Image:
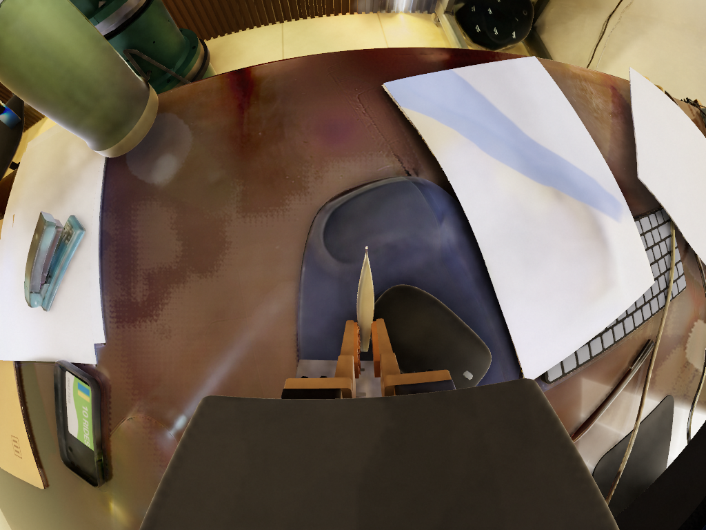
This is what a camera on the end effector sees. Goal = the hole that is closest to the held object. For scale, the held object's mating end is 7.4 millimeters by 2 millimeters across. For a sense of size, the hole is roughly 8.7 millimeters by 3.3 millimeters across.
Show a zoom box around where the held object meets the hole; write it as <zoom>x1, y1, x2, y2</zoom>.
<zoom>320, 300, 420, 400</zoom>
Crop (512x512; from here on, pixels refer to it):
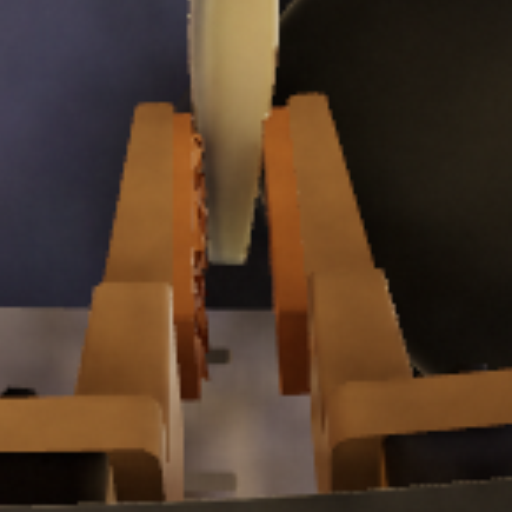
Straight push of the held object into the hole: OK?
Not yet. Tilt the held object's rear end 6° away from the camera, pivoting on its leading end. Move the held object 3.4 mm left and 2.1 mm towards the camera. Then slide it straight in.
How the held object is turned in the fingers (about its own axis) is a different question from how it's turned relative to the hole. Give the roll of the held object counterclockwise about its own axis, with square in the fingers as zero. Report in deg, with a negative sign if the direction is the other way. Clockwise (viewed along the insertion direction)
-1
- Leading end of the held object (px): [227, 259]
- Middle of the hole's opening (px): [197, 356]
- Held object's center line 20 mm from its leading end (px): [230, 129]
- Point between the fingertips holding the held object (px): [233, 150]
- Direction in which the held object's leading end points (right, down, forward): [0.00, 0.89, 0.45]
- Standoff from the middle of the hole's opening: 13.8 mm
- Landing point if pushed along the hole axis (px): [225, 345]
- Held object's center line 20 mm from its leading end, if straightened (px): [230, 119]
